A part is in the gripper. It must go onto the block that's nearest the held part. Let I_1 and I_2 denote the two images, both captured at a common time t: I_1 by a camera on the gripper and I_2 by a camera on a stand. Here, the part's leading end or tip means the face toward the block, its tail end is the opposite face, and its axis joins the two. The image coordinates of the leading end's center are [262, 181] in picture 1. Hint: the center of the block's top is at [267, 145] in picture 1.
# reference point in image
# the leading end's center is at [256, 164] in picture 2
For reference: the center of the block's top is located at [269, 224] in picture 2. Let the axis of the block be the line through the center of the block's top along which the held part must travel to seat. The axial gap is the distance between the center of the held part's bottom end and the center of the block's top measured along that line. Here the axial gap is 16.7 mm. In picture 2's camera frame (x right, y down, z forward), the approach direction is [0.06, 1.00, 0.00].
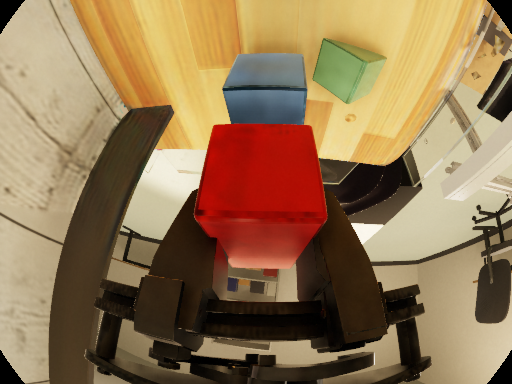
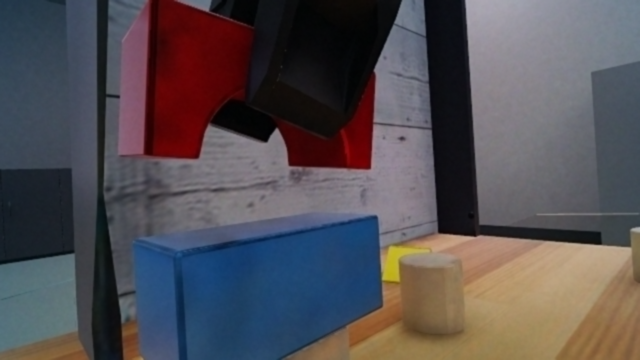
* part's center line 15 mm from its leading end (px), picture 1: [262, 216]
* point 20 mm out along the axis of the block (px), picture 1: [263, 185]
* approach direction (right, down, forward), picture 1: [0.12, -0.89, 0.44]
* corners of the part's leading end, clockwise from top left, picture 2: [116, 156], [144, 156], [372, 170], [311, 168]
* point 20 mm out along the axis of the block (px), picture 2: [265, 151]
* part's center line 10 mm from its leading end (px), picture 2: [258, 126]
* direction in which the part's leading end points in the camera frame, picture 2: [-0.05, 1.00, 0.02]
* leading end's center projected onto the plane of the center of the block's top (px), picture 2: [260, 226]
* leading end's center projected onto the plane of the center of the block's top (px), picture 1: [266, 148]

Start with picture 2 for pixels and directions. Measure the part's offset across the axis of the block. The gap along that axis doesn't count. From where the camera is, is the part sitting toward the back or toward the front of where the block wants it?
front

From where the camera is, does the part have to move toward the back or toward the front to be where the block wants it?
back

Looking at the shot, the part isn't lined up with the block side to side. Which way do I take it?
Right

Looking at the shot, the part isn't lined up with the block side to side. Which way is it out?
Left

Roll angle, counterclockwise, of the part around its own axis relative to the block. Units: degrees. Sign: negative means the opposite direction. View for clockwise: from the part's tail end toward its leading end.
-3

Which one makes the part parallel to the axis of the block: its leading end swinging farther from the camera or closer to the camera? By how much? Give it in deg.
3° closer

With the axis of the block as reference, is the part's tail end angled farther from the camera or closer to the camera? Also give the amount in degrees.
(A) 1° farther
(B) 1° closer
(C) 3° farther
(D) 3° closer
D

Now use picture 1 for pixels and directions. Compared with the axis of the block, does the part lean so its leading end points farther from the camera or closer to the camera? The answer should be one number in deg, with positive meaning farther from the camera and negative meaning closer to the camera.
4

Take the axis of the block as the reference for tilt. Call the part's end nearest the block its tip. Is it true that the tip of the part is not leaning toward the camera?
Yes
